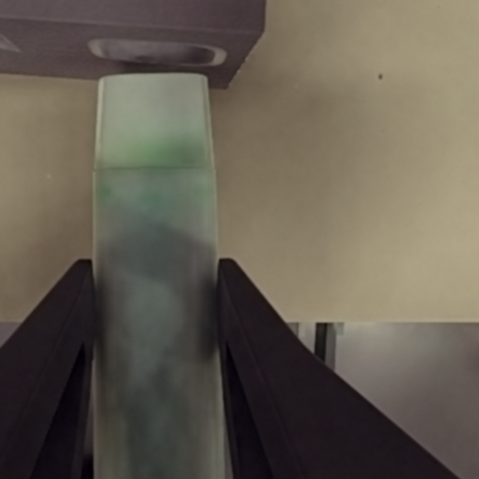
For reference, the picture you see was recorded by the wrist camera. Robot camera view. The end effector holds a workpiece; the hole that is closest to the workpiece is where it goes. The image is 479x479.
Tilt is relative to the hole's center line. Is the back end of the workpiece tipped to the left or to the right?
right
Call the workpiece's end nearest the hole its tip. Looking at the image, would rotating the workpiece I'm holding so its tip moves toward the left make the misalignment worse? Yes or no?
Yes
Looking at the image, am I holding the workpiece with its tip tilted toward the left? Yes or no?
Yes
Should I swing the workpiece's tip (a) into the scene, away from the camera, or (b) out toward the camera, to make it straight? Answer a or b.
b
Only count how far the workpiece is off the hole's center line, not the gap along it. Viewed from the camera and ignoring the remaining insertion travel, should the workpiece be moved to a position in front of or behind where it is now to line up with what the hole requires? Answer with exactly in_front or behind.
behind
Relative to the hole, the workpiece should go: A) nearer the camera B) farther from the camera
B
